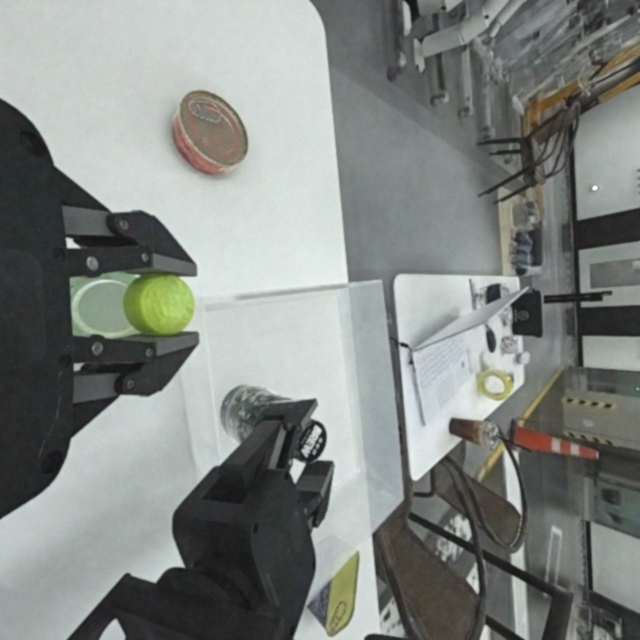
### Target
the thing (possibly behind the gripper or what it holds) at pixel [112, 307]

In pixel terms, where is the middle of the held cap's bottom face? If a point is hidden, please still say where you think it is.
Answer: [155, 304]

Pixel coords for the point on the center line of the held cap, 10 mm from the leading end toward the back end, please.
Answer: [168, 304]

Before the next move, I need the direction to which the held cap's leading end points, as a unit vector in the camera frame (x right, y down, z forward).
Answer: [-0.89, -0.01, 0.45]

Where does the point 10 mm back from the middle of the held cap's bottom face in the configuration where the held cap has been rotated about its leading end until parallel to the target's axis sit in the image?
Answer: [160, 303]

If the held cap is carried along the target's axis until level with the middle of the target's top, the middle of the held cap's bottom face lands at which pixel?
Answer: [146, 306]

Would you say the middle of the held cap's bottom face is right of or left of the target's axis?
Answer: Right

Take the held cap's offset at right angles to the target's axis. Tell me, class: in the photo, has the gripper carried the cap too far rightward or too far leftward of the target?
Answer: It has carried it too far rightward.

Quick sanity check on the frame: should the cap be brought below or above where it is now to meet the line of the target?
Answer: Below

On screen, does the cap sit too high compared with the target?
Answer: Yes

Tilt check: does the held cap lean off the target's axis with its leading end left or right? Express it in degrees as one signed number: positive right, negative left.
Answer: -21

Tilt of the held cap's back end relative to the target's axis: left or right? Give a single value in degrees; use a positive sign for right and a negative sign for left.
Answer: 21
